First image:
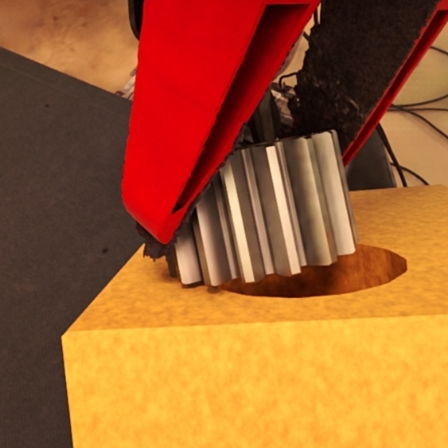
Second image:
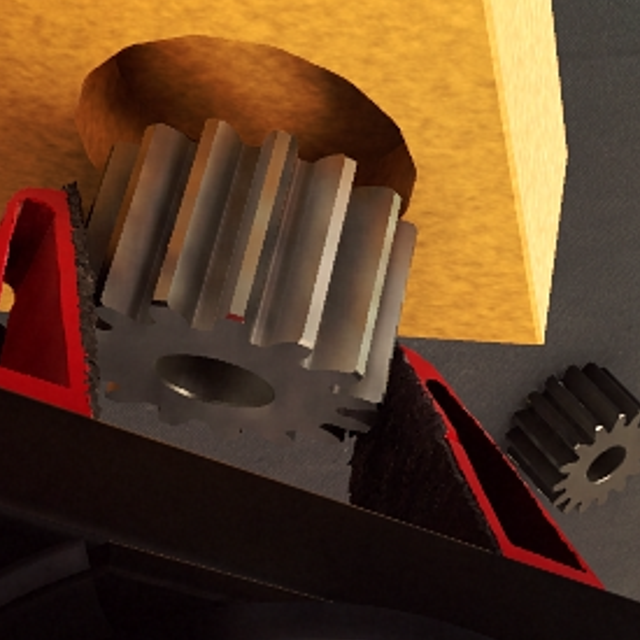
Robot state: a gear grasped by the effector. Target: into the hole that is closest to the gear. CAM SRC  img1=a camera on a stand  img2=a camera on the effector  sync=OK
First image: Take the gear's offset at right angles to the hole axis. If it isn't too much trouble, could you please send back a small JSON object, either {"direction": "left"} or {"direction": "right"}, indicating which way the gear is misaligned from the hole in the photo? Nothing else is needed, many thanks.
{"direction": "left"}
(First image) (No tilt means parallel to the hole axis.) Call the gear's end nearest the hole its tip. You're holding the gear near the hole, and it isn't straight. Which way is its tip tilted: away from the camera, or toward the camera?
toward
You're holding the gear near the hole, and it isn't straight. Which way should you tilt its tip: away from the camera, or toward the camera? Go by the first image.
away
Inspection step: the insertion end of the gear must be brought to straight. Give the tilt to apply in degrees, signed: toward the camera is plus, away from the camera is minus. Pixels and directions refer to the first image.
-2.1°
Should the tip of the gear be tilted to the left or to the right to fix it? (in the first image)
The tip should be tilted to the left.
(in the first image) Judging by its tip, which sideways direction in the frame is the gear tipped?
Right
